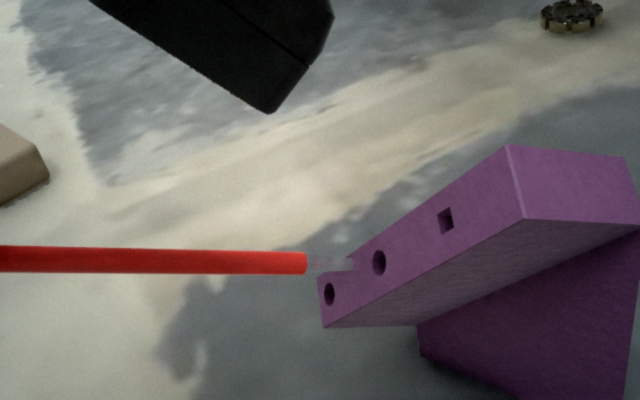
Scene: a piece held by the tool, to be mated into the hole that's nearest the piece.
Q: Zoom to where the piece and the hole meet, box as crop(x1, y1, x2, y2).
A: crop(240, 170, 410, 340)
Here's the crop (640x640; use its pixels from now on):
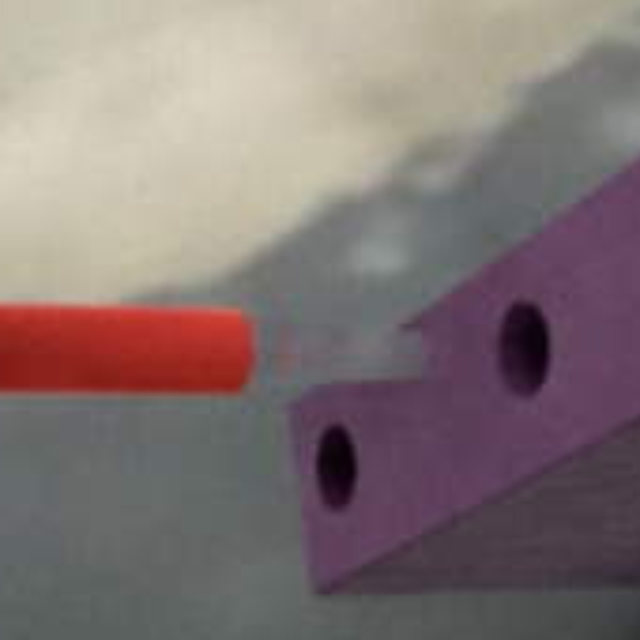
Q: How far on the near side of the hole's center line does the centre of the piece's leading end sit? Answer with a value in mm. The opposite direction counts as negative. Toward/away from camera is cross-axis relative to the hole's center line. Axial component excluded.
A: -2
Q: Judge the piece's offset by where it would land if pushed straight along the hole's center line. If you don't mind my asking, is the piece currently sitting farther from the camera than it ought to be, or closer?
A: farther
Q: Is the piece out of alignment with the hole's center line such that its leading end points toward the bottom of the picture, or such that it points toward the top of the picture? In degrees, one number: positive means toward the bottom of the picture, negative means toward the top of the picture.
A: 0
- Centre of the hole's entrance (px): [523, 349]
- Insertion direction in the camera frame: [0.90, 0.05, 0.44]
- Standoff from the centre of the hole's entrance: 8 mm
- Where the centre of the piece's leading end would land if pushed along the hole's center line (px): [511, 356]
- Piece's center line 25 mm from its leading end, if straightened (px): [90, 350]
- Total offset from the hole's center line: 2 mm
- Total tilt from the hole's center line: 1°
